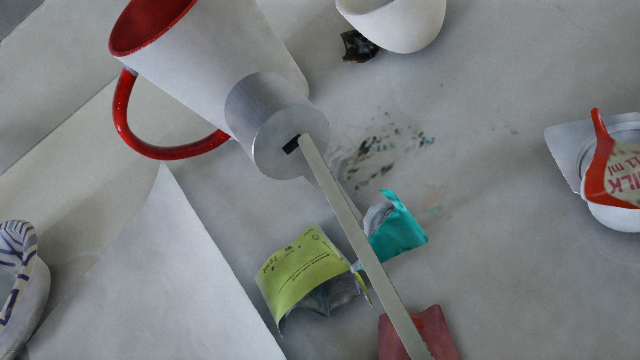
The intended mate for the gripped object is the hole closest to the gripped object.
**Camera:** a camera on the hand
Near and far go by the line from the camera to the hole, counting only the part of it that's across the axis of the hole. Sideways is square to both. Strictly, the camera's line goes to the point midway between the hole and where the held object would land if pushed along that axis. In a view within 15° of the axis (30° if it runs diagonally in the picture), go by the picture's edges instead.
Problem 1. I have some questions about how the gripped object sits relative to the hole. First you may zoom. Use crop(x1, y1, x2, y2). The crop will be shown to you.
crop(240, 80, 350, 190)
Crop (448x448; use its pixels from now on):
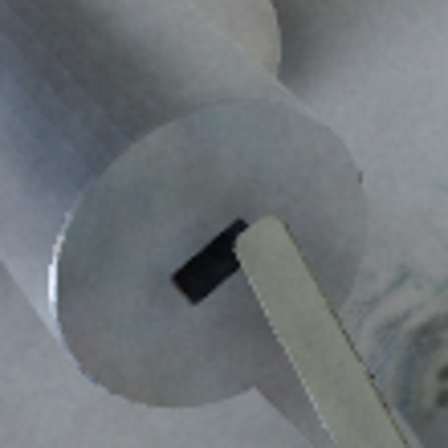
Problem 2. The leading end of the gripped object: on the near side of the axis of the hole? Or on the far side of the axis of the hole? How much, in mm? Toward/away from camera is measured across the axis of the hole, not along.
near side, 2.3 mm
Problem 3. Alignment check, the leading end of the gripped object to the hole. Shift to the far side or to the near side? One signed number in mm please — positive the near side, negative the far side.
-2.3
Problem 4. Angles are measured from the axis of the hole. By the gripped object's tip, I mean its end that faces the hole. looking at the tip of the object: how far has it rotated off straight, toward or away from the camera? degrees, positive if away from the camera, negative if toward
-12°
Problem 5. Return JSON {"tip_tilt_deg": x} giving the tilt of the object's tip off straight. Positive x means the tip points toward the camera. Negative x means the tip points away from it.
{"tip_tilt_deg": 12}
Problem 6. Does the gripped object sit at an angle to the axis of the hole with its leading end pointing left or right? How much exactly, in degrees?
right, 11 degrees
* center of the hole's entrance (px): [216, 262]
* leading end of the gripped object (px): [254, 226]
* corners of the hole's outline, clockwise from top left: [167, 278], [240, 216], [264, 246], [193, 307]
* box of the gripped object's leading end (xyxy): [228, 208, 279, 245]
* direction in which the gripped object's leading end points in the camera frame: [-0.39, -0.74, 0.55]
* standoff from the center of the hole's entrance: 2.7 mm
